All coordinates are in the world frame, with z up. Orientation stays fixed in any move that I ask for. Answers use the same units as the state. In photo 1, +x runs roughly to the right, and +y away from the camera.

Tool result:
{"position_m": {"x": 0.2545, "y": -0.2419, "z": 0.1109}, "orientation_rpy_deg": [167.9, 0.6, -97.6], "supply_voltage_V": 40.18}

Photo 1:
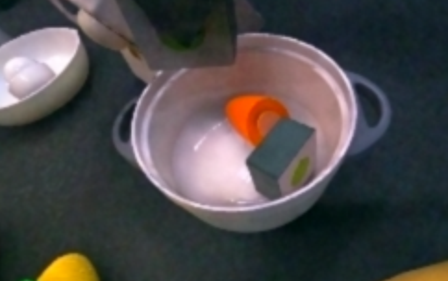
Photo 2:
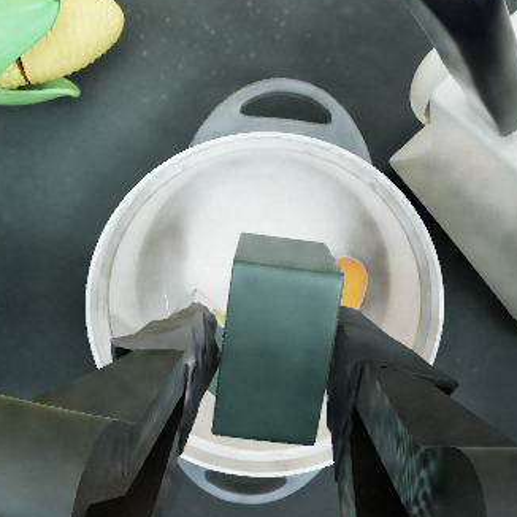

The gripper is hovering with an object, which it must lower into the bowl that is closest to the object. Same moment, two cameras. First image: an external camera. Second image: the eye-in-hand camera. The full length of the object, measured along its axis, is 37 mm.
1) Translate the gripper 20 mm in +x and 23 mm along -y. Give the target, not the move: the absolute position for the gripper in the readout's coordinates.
{"x": 0.2745, "y": -0.2649, "z": 0.1109}
